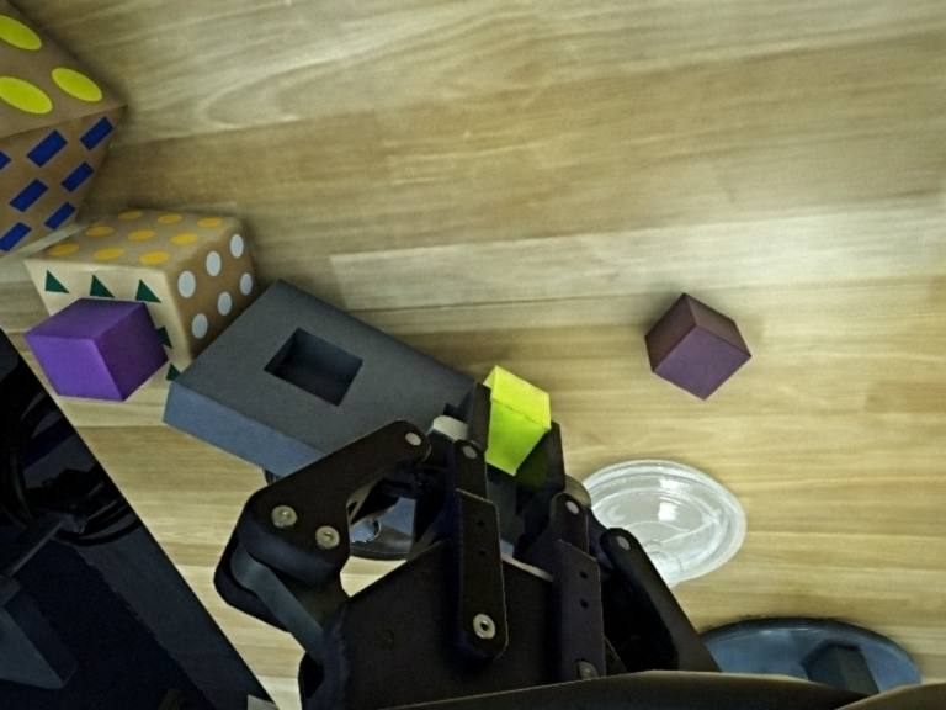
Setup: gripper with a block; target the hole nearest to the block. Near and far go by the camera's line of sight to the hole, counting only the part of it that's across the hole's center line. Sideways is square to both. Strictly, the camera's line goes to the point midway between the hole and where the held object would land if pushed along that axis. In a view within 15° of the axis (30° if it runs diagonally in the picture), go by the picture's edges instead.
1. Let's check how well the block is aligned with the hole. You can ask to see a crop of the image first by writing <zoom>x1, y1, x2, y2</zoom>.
<zoom>360, 320, 560, 520</zoom>
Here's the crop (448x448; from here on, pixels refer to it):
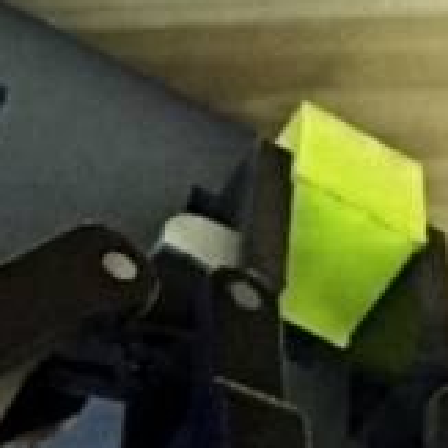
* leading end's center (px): (286, 274)
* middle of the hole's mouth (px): (249, 272)
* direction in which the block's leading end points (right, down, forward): [-0.49, 0.76, 0.43]
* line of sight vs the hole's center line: 48°
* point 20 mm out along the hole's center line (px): (301, 203)
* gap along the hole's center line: 5.3 mm
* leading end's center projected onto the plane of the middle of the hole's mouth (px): (272, 291)
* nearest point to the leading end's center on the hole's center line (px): (262, 255)

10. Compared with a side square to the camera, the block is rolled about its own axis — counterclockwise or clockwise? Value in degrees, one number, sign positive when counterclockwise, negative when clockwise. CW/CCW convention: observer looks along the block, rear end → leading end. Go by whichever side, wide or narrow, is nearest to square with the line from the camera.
17

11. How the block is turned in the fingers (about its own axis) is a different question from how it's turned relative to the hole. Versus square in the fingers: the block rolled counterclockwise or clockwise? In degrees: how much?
clockwise, 2°

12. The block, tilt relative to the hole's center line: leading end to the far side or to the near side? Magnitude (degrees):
near side, 8°

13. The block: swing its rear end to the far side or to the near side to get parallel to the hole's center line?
near side
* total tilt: 9°
